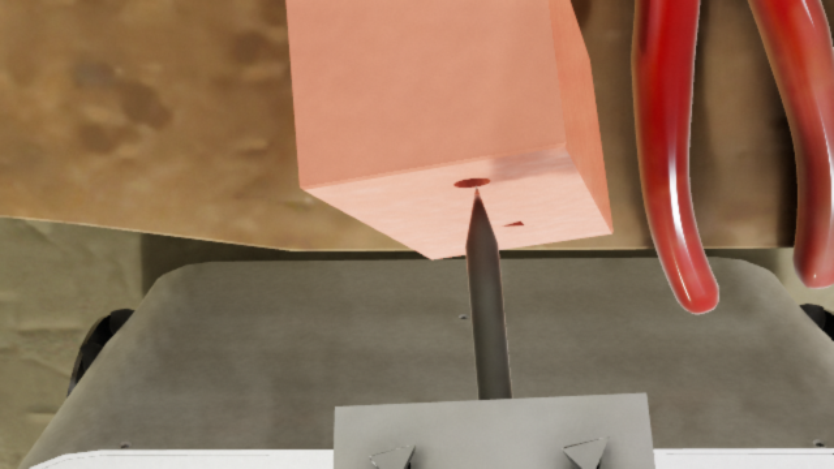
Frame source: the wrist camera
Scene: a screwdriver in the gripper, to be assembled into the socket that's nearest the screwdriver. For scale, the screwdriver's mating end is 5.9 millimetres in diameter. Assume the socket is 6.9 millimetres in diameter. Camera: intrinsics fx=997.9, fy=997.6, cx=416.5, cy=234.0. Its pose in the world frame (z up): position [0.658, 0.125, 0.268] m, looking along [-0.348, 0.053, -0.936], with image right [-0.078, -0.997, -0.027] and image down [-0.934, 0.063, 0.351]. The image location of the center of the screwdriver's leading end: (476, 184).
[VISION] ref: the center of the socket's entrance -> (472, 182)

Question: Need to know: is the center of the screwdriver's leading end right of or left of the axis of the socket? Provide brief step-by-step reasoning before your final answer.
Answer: Leading end at (476, 184), socket at (472, 182)
Gap along the axis ≈ 0.4 mm
Pushed straight in, it lands at (476, 183)
Its miss has a component of 3.8 px right
Scale that way ≈ 5.4 px/mm
Offset = 3.8 / 5.4 = 0.7 mm
Answer: Right

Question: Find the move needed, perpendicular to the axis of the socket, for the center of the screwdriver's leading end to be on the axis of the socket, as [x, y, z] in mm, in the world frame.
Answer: [0.1, 0.7, 0.3]

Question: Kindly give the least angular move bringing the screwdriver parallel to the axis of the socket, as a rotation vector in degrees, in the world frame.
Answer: [1, -9, 1]

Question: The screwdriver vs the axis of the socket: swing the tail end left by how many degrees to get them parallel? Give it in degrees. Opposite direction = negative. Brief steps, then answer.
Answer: Leading end at (476, 184)
30 mm back along its center line: (491, 342)
If it were straight, that would be at (494, 346)
The difference has a component of 2.6 px left
At about 5.65 px/mm, that's 2.6 / 5.65 = 0.5 mm
Its tail end leans asin(0.5 / 30) = 1° that way, so its leading end points right
Answer: -1

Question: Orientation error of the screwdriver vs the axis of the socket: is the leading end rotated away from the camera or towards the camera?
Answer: Away
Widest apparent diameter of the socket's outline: 37 px
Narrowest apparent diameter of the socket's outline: 9 px
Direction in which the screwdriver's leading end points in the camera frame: [-0.07, -0.93, 0.35]
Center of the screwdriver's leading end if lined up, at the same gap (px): (472, 184)
